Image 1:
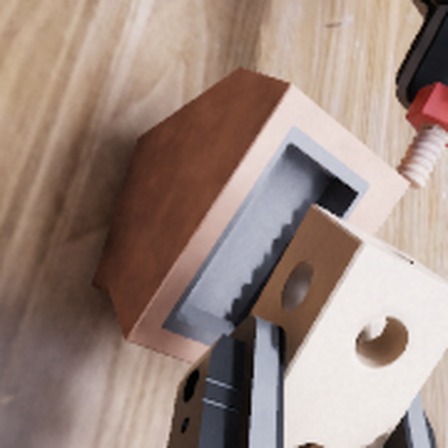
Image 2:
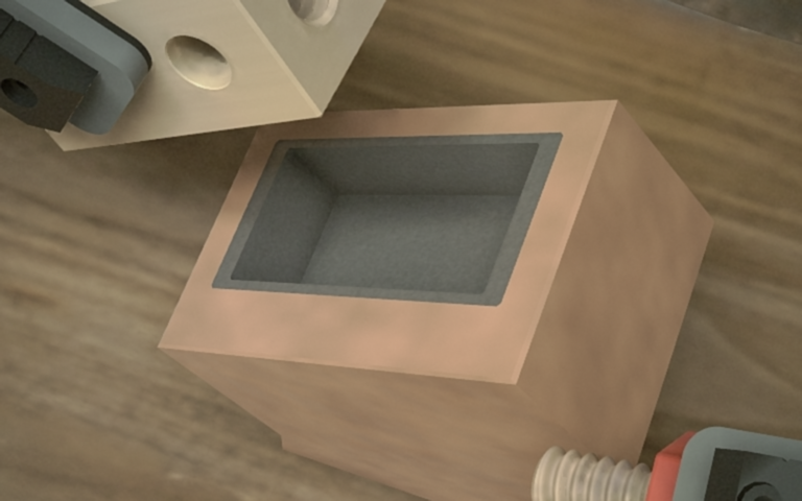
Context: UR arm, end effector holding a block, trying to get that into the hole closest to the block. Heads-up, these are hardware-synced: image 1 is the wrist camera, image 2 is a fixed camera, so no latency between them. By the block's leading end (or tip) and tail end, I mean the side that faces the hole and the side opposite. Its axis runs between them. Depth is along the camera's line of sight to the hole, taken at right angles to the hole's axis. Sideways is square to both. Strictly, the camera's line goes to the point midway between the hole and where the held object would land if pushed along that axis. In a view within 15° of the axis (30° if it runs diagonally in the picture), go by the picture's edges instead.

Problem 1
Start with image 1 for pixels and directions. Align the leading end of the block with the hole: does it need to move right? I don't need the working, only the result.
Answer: Yes

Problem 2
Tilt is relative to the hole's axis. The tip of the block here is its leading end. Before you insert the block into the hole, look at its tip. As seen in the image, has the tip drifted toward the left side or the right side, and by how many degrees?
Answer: The right side, 4 degrees

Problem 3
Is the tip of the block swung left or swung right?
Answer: It's swung right.

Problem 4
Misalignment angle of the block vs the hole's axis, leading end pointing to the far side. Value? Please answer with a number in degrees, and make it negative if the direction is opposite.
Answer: 10

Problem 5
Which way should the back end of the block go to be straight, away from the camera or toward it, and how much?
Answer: Away from the camera, 10 degrees.

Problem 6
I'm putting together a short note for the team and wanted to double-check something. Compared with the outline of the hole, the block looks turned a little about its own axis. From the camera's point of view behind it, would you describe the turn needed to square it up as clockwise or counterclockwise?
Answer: Clockwise

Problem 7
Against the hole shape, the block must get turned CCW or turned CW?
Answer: CW
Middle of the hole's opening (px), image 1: [269, 253]
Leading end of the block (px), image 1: [298, 337]
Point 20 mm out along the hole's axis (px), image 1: [297, 281]
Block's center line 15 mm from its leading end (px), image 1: [318, 368]
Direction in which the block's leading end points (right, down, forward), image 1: [-0.29, -0.35, 0.89]
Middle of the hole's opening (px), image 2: [376, 214]
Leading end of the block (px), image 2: [221, 76]
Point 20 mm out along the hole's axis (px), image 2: [314, 155]
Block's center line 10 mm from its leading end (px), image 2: [189, 34]
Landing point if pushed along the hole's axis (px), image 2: [350, 195]
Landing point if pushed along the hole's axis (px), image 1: [243, 271]
